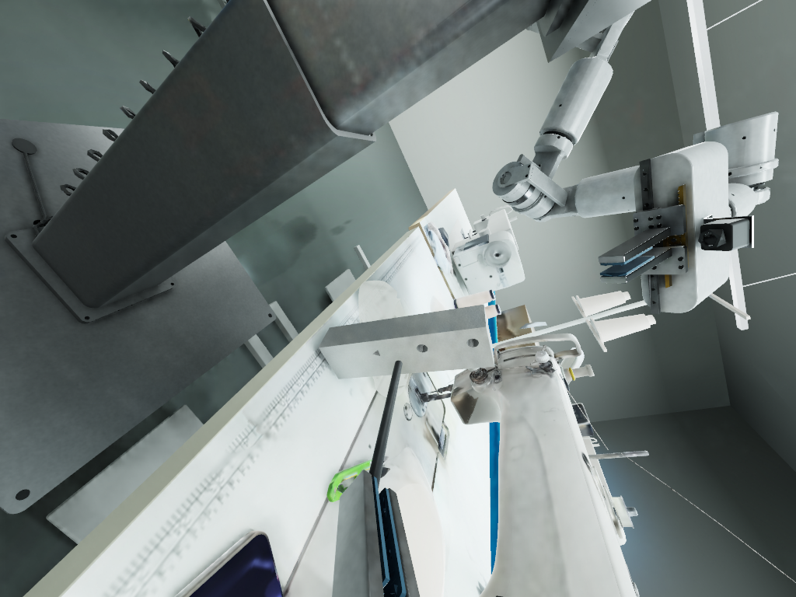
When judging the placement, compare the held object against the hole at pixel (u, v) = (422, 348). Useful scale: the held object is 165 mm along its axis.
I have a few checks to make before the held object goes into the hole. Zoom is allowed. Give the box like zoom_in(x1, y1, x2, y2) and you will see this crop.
zoom_in(350, 300, 450, 400)
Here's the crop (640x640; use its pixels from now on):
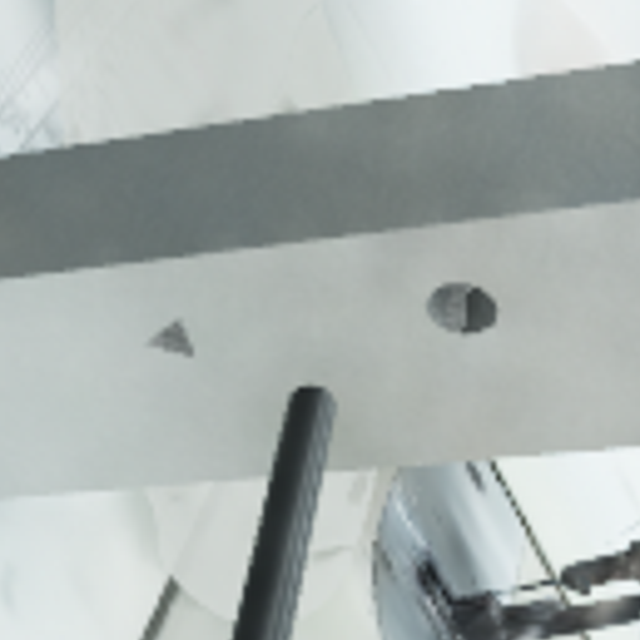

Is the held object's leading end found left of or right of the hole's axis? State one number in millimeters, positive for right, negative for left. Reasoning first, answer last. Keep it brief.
Leading end at [312, 405], hole at [462, 309]
Gap along the axis ≈ 22.3 mm
Pushed straight in, it lands at [338, 295]
Its miss has a component of 124.3 px left
Scale that way ≈ 6.62 px/mm
Offset = 124.3 / 6.62 = 18.8 mm
Answer: -18.8

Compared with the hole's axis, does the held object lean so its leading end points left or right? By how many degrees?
Left, 1°

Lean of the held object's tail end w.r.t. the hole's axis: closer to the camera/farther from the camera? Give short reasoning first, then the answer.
If it were straight, the held object would be seen about 49° from end-on
It's seen about 36° from end-on
Its tail end leans 49 - 36 = 13° closer to the camera, so its leading end points farther from the camera
Answer: Closer
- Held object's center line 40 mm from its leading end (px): [271, 595]
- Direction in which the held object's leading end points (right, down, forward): [0.13, -0.38, 0.92]
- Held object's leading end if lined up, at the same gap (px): [444, 421]
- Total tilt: 14°
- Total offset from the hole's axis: 18.9 mm
